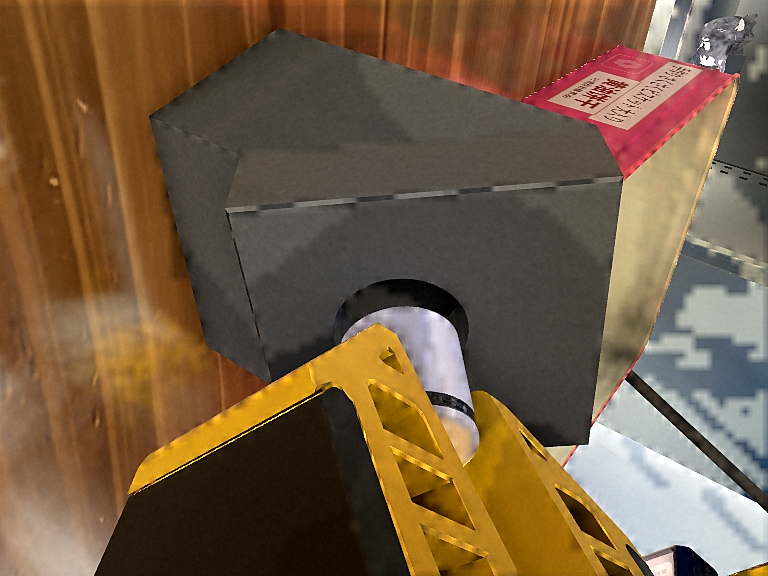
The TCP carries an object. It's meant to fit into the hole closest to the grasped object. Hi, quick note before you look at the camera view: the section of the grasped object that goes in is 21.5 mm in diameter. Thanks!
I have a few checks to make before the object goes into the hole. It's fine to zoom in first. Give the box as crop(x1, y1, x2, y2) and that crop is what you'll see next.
crop(240, 240, 490, 490)
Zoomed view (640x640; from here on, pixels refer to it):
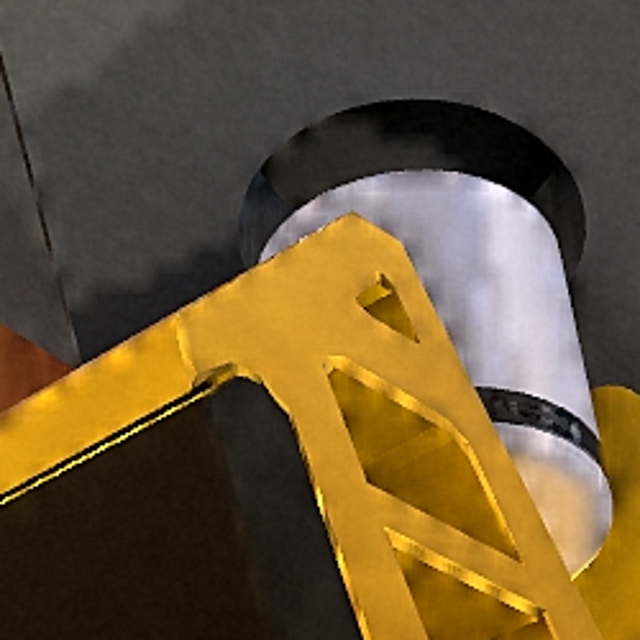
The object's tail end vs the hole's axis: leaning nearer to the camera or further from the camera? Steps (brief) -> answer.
If it were straight, the object would be seen about 43° from end-on
It's seen about 50° from end-on
Its tail end leans 50 - 43 = 7° further from the camera, so its leading end points nearer to the camera
Final answer: further
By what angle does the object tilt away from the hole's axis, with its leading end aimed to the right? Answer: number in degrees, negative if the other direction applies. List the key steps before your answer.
Leading end at [406, 269]
10 mm back along its center line: [422, 384]
If it were straight, that would be at [410, 372]
The difference has a component of 11.7 px to the right
At about 15.02 px/mm, that's 11.7 / 15.02 = 0.8 mm
Its tail end leans asin(0.8 / 10) = 5° that way, so its leading end points to the left
Final answer: -5
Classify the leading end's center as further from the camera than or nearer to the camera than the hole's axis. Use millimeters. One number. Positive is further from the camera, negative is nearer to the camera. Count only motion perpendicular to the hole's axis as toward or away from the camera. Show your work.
Leading end at [406, 269], hole at [411, 236]
Gap along the axis ≈ 5.4 mm
Pushed straight in, it lands at [405, 219]
Its miss has a component of 17.4 px nearer to the camera
Scale that way ≈ 10.24 px/mm
Offset = 17.4 / 10.24 = 1.7 mm
Final answer: -1.7
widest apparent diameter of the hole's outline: 347 px
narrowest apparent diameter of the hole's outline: 258 px
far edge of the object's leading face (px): [408, 362]
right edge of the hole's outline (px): [586, 230]
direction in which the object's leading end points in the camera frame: [-0.09, -0.71, 0.70]
